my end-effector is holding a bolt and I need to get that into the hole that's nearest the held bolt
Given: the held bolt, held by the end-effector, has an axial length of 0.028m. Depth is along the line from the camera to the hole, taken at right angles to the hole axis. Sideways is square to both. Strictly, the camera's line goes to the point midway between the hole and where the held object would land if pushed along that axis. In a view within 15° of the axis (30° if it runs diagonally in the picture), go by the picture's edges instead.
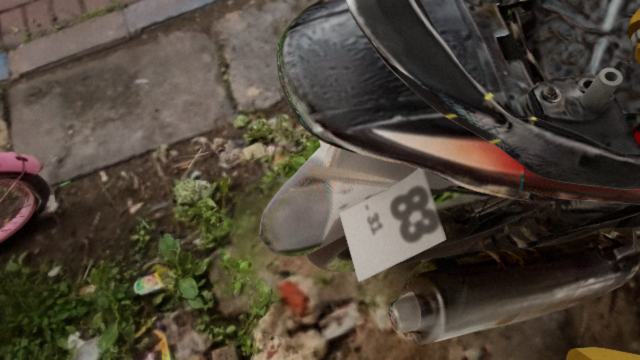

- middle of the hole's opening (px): (611, 76)
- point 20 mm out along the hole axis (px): (625, 58)
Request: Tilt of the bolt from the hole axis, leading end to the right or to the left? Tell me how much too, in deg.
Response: Hard to tell from this view: probably between 5° left and 24° right. A closer look or another angle would help.
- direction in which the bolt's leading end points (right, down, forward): [0.28, 0.38, 0.88]
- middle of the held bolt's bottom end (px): (634, 59)
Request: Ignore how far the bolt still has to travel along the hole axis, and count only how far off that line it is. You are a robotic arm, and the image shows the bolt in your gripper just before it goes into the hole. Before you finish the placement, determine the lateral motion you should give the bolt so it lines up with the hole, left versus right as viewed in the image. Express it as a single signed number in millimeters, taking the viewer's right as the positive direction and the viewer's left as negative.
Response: -4.8 mm
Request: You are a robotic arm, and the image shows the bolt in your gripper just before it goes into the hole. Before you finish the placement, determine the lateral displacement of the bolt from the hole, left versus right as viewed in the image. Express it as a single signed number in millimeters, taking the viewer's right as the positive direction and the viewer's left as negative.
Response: +4.8 mm
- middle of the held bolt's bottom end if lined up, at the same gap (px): (625, 57)
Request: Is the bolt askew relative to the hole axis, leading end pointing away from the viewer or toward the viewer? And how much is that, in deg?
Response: Can't tell exactly from this view: somewhere between 1° away and 30° away. A closer look or another angle would help.
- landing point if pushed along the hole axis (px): (618, 78)
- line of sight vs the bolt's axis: 37°
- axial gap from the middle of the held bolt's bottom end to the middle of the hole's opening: 20.4 mm
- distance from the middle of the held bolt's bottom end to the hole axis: 5.1 mm
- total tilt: 12°
